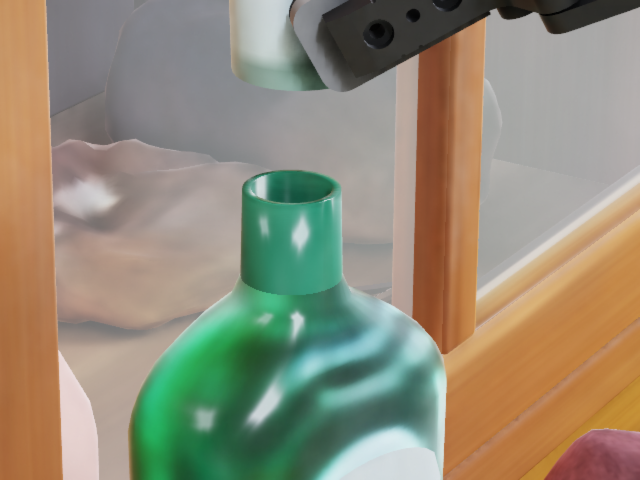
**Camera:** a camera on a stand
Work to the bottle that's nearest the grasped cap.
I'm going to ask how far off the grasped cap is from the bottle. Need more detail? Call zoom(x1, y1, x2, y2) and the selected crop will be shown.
zoom(170, 0, 410, 240)
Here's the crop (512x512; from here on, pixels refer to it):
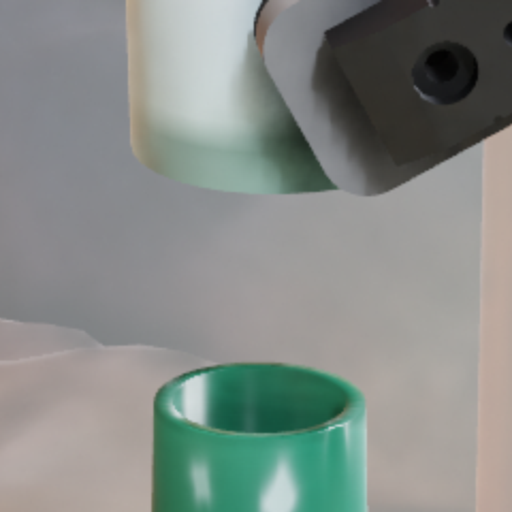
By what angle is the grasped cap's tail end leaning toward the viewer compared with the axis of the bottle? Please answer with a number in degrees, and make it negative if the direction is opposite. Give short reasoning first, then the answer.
If it were straight, the grasped cap would be seen about 71° from end-on
It's seen about 70° from end-on
Its tail end leans 71 - 70 = 1° toward the viewer, so its bottom points away from the viewer
=> 1
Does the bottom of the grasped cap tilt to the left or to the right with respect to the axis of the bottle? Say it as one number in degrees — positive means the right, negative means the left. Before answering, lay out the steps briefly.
Bottom at [283, 139]
10 mm back along its center line: [281, 46]
If it were straight, that would be at [283, 46]
The difference has a component of 2.5 px to the left
At about 9.9 px/mm, that's 2.5 / 9.9 = 0.3 mm
Its tail end leans asin(0.3 / 10) = 2° that way, so its bottom points to the right
=> 2
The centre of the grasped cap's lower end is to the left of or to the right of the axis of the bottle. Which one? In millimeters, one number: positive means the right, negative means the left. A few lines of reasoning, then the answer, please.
Bottom at [283, 139], bottle at [259, 400]
Gap along the axis ≈ 28.4 mm
Pushed straight on, it lands at [281, 398]
Its miss has a component of 22.0 px to the right
Scale that way ≈ 9.64 px/mm
Offset = 22.0 / 9.64 = 2.3 mm
=> 2.3
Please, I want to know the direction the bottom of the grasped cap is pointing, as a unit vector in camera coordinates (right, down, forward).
[0.02, 0.91, 0.41]
